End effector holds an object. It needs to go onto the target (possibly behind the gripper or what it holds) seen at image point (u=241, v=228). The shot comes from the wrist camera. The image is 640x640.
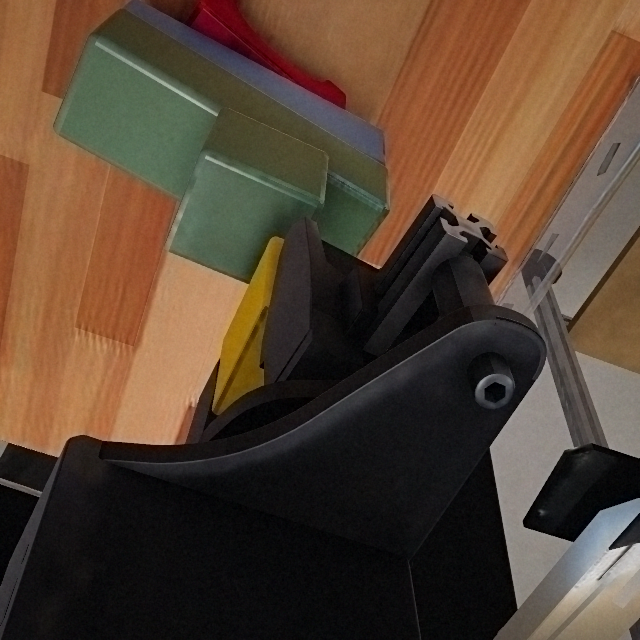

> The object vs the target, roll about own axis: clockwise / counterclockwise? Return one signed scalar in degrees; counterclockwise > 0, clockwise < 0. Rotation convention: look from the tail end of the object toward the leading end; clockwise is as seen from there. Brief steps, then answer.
Across its leading end, its midline runs from (246, 289) to (370, 335)
Matched to the target, that would run from (246, 288) to (370, 335)
So it's rolled about 0°
Final answer: 0
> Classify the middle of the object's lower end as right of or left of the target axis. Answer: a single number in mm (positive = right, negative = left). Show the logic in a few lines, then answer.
Leading end at (309, 312), target at (241, 228)
Gap along the axis ≈ 18.7 mm
Pushed straight on, it lands at (315, 267)
Its miss has a component of 80.5 px right
Scale that way ≈ 4.31 px/mm
Offset = 80.5 / 4.31 = 18.7 mm
Final answer: +18.7
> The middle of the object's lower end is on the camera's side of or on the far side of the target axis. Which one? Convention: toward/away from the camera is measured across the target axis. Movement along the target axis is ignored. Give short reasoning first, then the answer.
Leading end at (309, 312), target at (241, 228)
Gap along the axis ≈ 18.7 mm
Pushed straight on, it lands at (315, 267)
Its miss has a component of 22.2 px away from the camera
Scale that way ≈ 3.71 px/mm
Offset = 22.2 / 3.71 = 6.0 mm
Final answer: far side
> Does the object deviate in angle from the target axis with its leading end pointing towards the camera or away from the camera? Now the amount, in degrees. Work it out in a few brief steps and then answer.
Leading end at (309, 312)
10 mm back along its center line: (308, 340)
If it were straight, that would be at (305, 340)
The difference has a component of 0.8 px towards the camera
At about 3.9 px/mm, that's 0.8 / 3.9 = 0.2 mm
Its tail end leans asin(0.2 / 10) = 1° that way, so its leading end points away from the camera
Final answer: 1° away
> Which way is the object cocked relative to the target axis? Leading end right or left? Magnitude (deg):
3° left
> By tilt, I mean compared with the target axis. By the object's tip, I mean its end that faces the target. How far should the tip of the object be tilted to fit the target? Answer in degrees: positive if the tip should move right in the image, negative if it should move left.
+3°
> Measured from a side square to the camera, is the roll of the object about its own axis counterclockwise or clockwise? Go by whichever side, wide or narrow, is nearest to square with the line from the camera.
clockwise
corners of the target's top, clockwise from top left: (199, 148), (326, 204), (277, 299), (160, 251)
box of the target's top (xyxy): [160, 148, 326, 299]
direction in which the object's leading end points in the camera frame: [0.00, -0.57, 0.82]
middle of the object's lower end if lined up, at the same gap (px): (228, 271)
